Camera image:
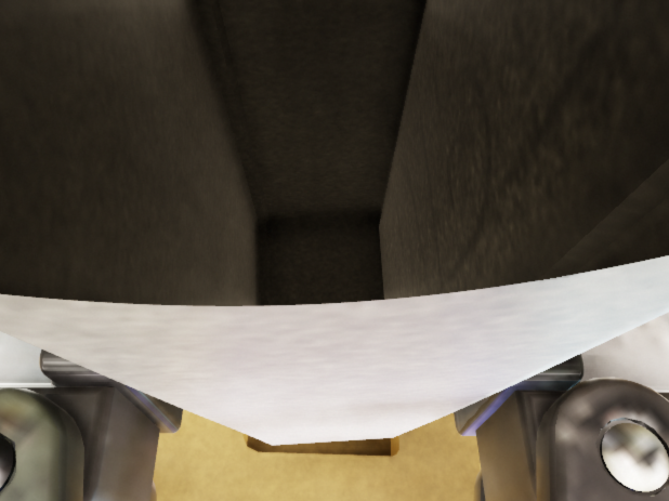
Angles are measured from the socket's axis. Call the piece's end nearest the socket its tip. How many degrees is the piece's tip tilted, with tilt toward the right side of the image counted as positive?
2.4°
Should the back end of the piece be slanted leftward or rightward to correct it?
It should be slanted rightward.
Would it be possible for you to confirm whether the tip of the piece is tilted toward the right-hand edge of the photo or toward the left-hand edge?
It is tilted toward the right-hand edge.
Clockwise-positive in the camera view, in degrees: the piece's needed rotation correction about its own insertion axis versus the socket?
4.7°
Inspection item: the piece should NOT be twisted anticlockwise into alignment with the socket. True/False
True
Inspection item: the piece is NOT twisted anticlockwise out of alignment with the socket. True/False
False
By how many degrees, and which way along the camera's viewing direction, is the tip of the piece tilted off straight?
9.5° away from the camera
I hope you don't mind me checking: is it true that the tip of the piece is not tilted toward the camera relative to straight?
Yes
